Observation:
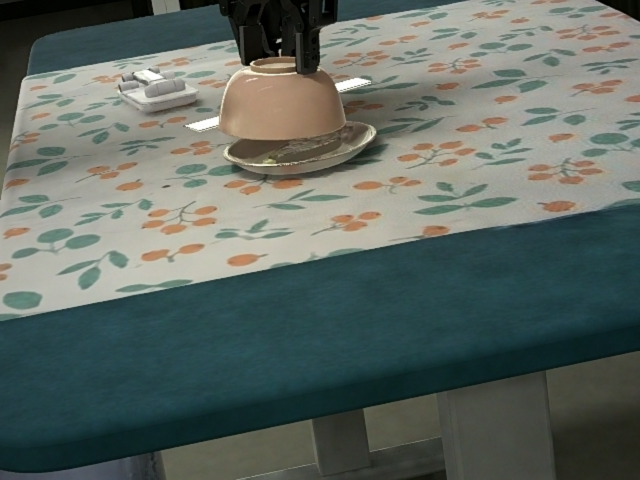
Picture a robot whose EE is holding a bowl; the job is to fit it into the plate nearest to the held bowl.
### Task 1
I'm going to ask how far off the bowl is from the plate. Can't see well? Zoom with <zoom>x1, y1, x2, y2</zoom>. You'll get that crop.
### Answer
<zoom>140, 0, 440, 300</zoom>
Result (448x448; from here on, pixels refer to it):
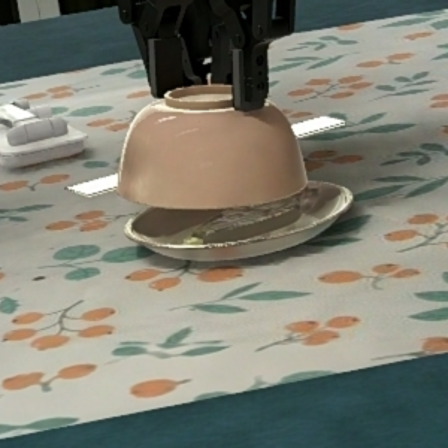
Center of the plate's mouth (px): (238, 211)
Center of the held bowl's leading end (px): (212, 186)
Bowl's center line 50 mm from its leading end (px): (208, 107)
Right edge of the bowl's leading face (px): (307, 181)
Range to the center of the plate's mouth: 137.7 cm
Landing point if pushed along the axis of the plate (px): (214, 205)

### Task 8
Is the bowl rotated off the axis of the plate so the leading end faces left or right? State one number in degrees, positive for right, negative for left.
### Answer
-6

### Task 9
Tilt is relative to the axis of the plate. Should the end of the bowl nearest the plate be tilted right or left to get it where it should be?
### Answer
right

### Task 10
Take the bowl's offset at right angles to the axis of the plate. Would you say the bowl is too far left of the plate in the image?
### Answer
Yes

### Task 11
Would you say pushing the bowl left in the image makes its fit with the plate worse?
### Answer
Yes

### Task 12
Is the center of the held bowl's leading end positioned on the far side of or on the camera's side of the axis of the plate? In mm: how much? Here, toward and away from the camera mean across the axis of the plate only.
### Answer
Unclear from this view: somewhere between 15 mm to the far side and 30 mm to the far side. A closer look or another angle would help.
